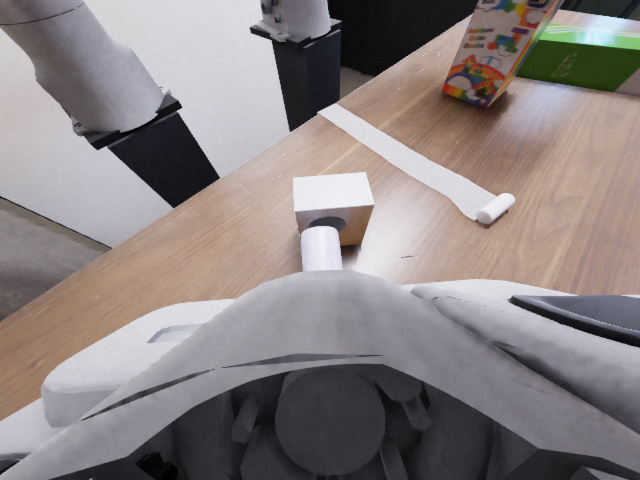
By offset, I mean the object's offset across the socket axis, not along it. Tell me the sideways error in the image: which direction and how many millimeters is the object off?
Left, 8.4 mm
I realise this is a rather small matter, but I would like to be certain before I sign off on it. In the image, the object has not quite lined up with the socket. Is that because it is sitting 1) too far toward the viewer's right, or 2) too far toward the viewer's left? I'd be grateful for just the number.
2
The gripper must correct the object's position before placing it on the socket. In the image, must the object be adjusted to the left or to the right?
To the right
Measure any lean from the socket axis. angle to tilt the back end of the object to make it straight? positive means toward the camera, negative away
+5°
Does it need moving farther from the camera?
Yes.
